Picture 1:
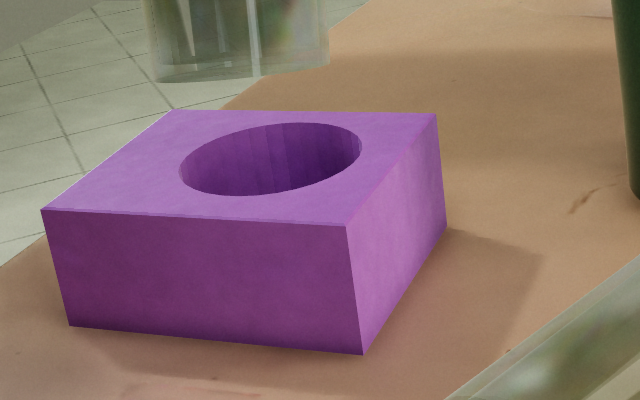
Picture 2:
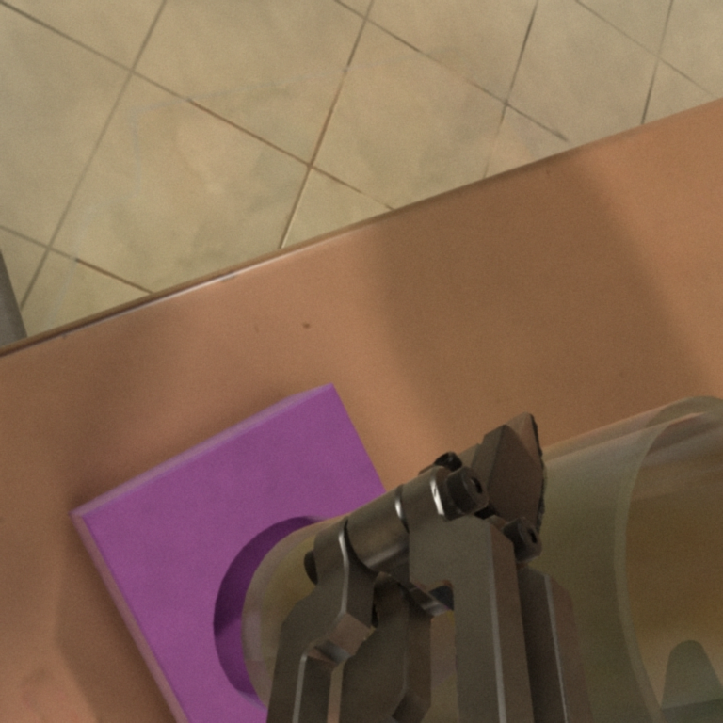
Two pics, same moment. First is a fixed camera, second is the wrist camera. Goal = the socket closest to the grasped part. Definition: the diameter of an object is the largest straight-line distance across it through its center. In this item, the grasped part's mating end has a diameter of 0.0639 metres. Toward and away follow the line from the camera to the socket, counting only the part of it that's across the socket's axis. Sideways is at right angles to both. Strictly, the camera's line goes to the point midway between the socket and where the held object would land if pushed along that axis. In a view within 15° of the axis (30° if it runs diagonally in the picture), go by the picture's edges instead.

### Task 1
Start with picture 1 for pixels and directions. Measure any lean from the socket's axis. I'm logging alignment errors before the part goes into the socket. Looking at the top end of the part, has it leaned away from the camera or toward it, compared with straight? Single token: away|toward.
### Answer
away
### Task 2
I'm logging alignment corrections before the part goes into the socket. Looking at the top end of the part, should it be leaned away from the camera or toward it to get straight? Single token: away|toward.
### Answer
toward
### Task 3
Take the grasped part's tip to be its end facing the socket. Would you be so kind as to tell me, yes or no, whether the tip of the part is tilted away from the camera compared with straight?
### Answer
No
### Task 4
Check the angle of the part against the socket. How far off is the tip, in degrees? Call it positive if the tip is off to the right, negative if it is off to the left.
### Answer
-3.2°
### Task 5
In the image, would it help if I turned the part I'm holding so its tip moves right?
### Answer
Yes
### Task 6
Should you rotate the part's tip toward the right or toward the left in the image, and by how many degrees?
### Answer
Toward the right, 3.2°
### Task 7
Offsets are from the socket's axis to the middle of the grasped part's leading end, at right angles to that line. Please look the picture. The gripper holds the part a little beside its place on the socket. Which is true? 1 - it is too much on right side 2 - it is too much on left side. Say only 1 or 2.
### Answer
2
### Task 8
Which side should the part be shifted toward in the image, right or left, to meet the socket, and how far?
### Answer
Right, 5.1 mm
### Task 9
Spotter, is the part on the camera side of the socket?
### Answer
Yes
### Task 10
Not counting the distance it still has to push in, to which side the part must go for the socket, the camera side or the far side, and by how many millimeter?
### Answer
To the far side, 1.7 mm.
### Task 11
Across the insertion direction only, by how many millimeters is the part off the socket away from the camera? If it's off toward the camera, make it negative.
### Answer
-1.7 mm
